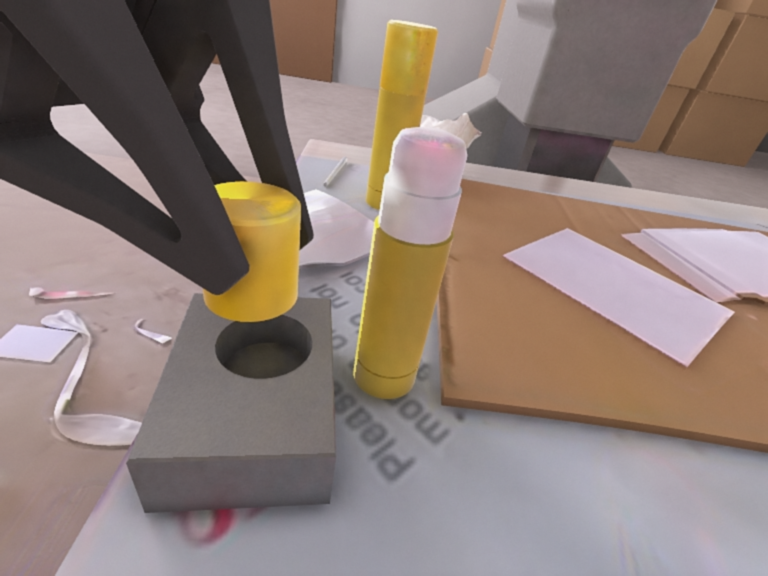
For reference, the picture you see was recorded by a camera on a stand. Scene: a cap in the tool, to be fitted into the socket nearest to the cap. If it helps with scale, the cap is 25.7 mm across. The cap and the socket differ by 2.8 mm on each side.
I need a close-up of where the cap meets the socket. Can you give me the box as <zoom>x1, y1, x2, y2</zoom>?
<zoom>30, 120, 370, 460</zoom>
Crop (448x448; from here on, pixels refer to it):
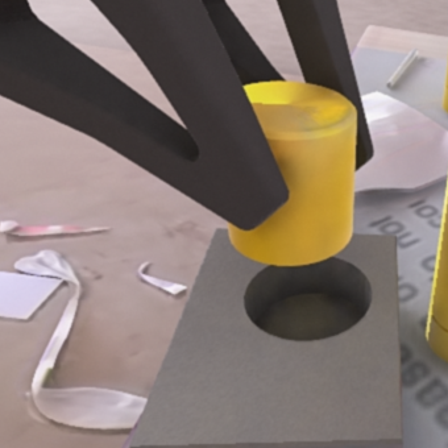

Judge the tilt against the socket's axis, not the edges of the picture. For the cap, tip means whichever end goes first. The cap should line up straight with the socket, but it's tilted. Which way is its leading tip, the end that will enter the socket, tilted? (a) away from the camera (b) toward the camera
b

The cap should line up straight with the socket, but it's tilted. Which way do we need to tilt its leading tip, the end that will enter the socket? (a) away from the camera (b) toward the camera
a

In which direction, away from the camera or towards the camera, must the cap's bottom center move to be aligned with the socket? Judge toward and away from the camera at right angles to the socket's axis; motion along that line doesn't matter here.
Away

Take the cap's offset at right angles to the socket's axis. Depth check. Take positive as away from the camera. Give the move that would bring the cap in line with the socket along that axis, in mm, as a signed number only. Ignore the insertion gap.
+5

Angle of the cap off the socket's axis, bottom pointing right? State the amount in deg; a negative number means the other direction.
0

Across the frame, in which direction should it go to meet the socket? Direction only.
right

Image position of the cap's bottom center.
(292, 228)

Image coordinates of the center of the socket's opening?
(309, 293)

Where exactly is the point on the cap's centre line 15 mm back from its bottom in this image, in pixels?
(290, 168)

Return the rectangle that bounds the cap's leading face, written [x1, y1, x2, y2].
[229, 197, 352, 265]

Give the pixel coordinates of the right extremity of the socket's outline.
(372, 289)

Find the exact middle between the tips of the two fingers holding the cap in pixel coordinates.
(315, 191)

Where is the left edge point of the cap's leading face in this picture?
(229, 230)

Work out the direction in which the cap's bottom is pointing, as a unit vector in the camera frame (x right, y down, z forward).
[-0.15, 0.82, 0.55]

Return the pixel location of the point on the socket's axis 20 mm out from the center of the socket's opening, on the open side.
(308, 231)

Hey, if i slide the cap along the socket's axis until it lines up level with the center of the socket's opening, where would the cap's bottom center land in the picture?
(296, 310)
